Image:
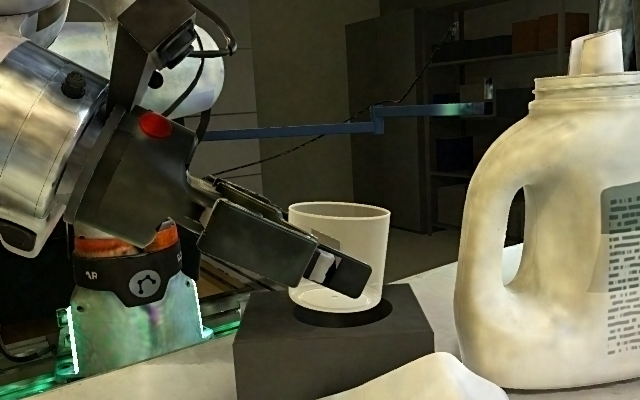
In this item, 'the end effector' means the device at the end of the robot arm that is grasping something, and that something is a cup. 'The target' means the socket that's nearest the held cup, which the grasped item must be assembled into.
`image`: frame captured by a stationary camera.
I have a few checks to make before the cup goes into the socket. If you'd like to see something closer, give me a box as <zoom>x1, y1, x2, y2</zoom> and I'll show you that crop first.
<zoom>190, 150, 420, 380</zoom>
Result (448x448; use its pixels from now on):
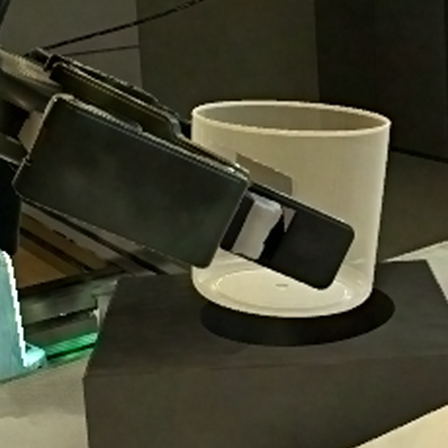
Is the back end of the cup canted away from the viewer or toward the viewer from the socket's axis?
away
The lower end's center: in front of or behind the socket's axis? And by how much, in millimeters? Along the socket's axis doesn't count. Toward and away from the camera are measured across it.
behind, 2 mm
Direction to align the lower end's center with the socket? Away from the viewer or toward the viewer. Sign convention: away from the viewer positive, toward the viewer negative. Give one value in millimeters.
-2
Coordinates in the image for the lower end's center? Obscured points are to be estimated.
(281, 291)
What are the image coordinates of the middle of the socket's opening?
(296, 309)
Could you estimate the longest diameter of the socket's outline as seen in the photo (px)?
195 px
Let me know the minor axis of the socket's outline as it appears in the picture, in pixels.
68 px
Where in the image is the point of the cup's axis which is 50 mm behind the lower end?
(289, 144)
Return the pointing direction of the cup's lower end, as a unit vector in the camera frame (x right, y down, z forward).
[-0.05, 0.99, 0.13]
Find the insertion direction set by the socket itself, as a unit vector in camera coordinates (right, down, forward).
[0.06, 0.98, 0.16]
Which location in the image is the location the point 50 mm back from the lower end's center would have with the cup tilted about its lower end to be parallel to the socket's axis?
(273, 145)
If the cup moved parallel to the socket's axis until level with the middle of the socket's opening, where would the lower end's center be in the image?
(282, 307)
